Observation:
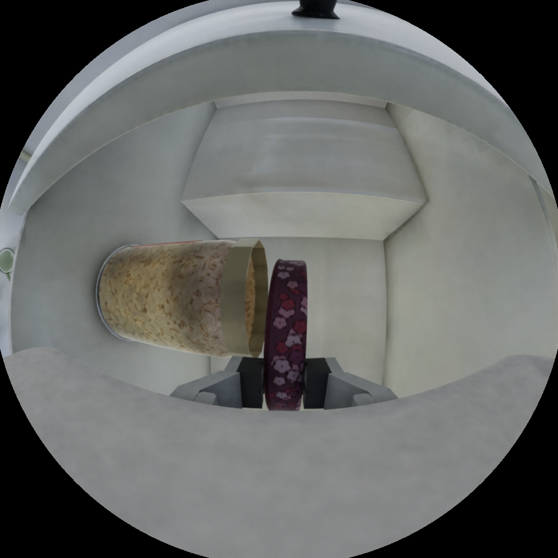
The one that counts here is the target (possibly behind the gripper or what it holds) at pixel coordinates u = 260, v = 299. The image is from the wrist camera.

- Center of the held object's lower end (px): [276, 335]
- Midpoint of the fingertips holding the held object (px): [283, 370]
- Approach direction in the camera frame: [-1.00, -0.02, 0.09]
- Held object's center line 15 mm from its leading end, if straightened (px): [298, 336]
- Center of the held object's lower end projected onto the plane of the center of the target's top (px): [254, 334]
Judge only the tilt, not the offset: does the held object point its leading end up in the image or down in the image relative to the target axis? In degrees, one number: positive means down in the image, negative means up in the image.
-0.3
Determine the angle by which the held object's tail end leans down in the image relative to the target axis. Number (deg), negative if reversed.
0.3
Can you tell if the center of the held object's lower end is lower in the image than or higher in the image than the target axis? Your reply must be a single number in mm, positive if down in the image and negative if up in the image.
25.4
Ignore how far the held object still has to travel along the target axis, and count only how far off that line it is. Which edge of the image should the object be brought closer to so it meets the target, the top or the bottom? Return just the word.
top
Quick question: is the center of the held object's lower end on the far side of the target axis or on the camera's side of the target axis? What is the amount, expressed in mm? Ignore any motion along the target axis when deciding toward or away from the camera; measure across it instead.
Hard to tell from this view: somewhere between 22.0 mm to the camera's side and 5.0 mm to the camera's side. A closer look or another angle would help.
